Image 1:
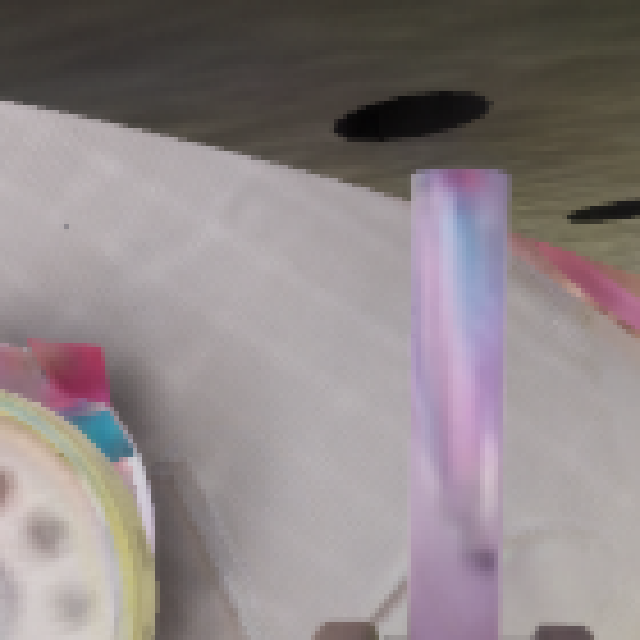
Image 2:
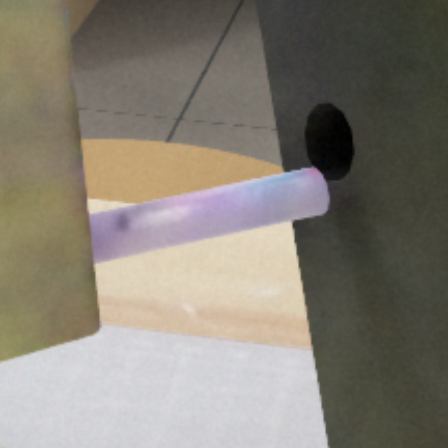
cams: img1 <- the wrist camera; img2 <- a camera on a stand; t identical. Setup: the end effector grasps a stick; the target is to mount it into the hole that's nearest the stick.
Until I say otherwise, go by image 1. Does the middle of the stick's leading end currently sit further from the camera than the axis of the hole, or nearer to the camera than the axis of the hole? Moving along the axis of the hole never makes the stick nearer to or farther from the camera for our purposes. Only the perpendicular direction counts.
Further

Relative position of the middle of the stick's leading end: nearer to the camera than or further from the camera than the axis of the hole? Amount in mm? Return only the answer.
Further, 4.4 mm

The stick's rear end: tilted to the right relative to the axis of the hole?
No

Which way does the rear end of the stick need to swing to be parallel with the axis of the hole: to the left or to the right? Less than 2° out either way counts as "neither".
Right

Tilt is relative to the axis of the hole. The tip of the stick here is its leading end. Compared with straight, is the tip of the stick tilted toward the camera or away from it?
The tip is tilted 5.1° toward the camera.

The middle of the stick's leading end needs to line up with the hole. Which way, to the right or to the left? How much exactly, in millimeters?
Left, 2.4 mm
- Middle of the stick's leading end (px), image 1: (461, 172)
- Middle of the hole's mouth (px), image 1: (412, 117)
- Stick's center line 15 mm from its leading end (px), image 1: (457, 411)
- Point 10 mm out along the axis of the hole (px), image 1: (436, 279)
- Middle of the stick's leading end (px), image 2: (318, 190)
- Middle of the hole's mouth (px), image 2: (329, 142)
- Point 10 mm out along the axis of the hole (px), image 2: (255, 157)
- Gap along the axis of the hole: 2.8 mm
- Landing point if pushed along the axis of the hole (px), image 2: (338, 186)
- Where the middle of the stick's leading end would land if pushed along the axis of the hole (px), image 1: (454, 130)

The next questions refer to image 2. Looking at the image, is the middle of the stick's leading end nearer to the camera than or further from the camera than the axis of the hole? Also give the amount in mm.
Nearer, 0.1 mm

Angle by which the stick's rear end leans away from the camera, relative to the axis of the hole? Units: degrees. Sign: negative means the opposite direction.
10.4

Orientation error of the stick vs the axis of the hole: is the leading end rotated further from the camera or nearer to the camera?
Nearer
